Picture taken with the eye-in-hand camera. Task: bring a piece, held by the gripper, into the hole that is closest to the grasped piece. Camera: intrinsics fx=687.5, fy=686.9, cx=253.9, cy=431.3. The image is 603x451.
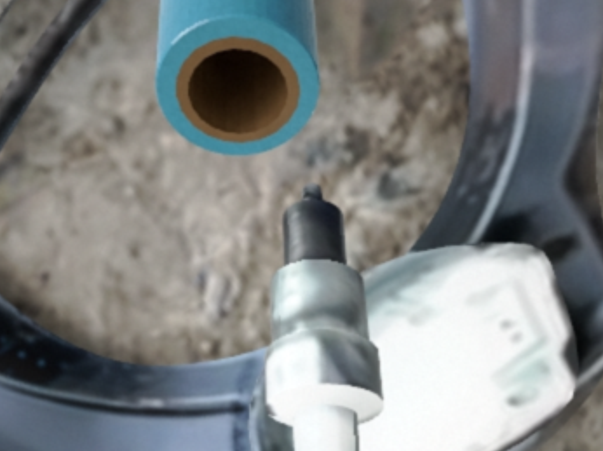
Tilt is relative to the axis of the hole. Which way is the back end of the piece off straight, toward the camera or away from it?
Away from the camera, by 2.5°.

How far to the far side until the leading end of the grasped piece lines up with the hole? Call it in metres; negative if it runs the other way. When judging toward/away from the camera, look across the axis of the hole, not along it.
0.0009

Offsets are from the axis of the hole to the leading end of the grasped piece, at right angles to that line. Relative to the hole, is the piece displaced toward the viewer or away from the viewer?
Toward the viewer

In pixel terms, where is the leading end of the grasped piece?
[311, 189]

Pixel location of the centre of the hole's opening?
[237, 93]

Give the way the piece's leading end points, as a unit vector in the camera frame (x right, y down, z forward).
[-0.02, -0.93, 0.36]

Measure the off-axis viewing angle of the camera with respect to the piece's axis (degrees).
49.8

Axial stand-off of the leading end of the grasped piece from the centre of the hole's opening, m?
0.0300 m

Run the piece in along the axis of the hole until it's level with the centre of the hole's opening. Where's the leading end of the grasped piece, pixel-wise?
[305, 86]

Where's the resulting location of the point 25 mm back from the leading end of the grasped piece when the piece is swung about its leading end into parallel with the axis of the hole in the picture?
[317, 289]
